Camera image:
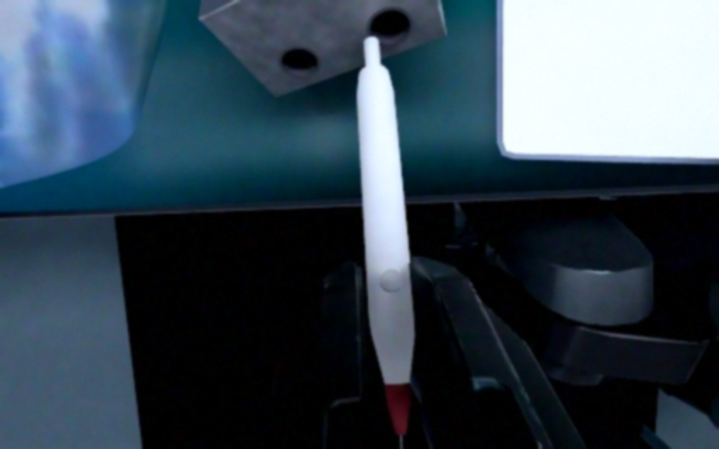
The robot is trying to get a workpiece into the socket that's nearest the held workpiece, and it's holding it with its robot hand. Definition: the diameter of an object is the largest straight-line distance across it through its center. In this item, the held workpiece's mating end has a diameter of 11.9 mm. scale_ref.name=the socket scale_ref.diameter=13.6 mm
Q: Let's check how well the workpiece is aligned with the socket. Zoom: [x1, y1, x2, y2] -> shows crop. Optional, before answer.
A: [270, 0, 470, 200]
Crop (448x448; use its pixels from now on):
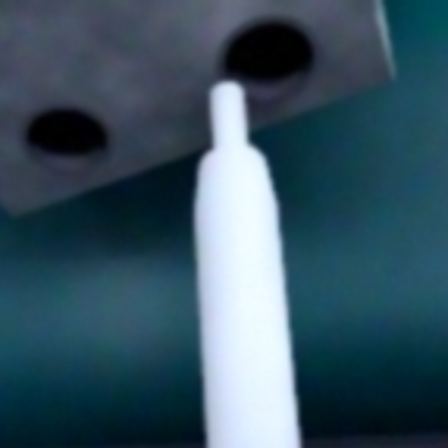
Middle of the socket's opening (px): (268, 62)
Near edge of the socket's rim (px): (266, 23)
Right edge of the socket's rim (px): (313, 56)
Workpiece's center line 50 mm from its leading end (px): (247, 385)
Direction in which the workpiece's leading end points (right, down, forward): [-0.04, -0.94, 0.35]
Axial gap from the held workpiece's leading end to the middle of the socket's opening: 3.3 mm
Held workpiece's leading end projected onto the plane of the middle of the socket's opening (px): (225, 79)
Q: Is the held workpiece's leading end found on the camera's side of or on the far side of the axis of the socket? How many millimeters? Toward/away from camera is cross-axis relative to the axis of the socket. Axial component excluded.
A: Far side, 2.0 mm
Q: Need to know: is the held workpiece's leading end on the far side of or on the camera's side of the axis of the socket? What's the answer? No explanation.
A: Far side
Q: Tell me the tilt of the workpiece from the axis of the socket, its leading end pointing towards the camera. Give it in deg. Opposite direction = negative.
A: 1
